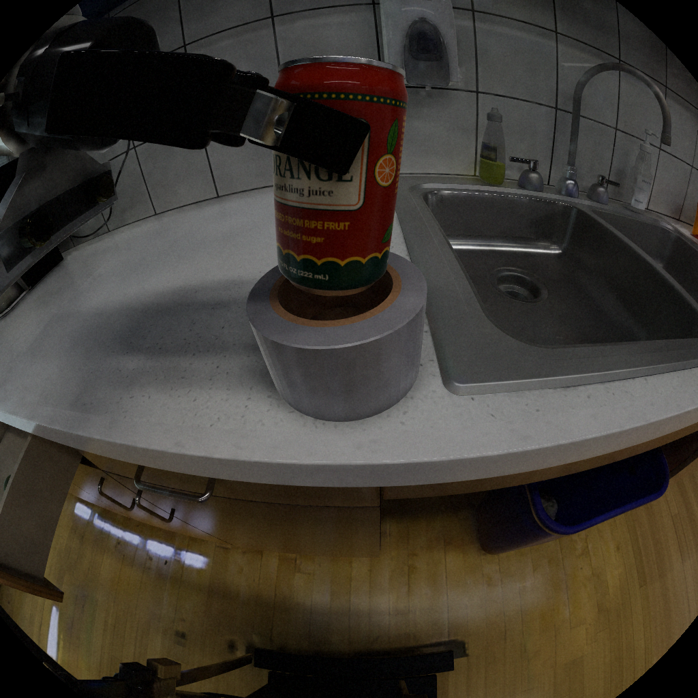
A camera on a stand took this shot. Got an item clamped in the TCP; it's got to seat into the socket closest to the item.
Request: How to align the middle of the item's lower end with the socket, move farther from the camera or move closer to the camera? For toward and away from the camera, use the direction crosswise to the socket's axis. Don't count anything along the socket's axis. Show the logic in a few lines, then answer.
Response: Leading end at (332, 273), socket at (334, 284)
Gap along the axis ≈ 5.4 mm
Pushed straight in, it lands at (333, 281)
Its miss has a component of 2.7 px farther from the camera
Scale that way ≈ 0.95 px/mm
Offset = 2.7 / 0.95 = 2.8 mm
Answer: closer
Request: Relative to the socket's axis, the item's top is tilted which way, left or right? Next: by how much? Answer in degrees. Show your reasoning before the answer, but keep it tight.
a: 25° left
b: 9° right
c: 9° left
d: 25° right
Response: Leading end at (332, 273)
50 mm back along its center line: (335, 181)
If it were straight, that would be at (319, 182)
The difference has a component of 15.9 px right
At about 2.16 px/mm, that's 15.9 / 2.16 = 7.4 mm
Its top leans asin(7.4 / 50) = 9° that way, so its leading end points left
Answer: b
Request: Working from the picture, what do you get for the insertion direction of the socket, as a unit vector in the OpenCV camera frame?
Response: [0.09, 0.71, 0.70]
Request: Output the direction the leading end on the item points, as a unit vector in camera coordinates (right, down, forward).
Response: [-0.05, 0.74, 0.68]
